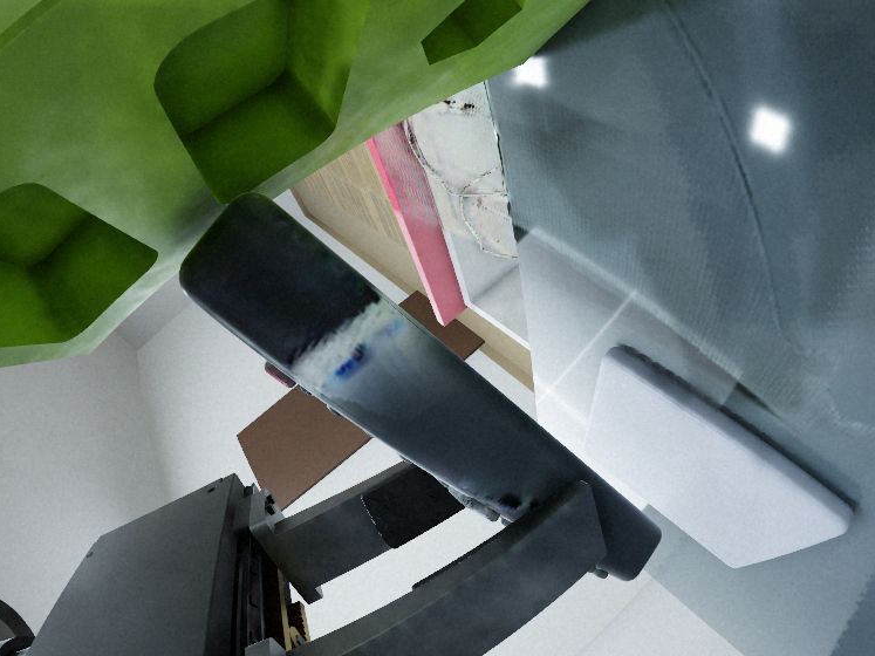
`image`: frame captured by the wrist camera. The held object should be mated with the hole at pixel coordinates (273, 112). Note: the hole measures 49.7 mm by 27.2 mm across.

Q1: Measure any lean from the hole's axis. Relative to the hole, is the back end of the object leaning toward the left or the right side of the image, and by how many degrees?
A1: Toward the right side, 14 degrees
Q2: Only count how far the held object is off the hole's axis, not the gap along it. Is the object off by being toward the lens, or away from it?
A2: Away from the lens, 32.0 mm.
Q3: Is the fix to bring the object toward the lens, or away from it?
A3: Toward the lens, 32.0 mm.
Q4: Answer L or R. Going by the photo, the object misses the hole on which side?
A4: L
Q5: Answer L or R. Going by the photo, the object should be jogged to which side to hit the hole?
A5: R
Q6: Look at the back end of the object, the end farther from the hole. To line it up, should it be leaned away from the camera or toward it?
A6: Toward it
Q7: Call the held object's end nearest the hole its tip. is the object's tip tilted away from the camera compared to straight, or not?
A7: no
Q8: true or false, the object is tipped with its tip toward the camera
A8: true
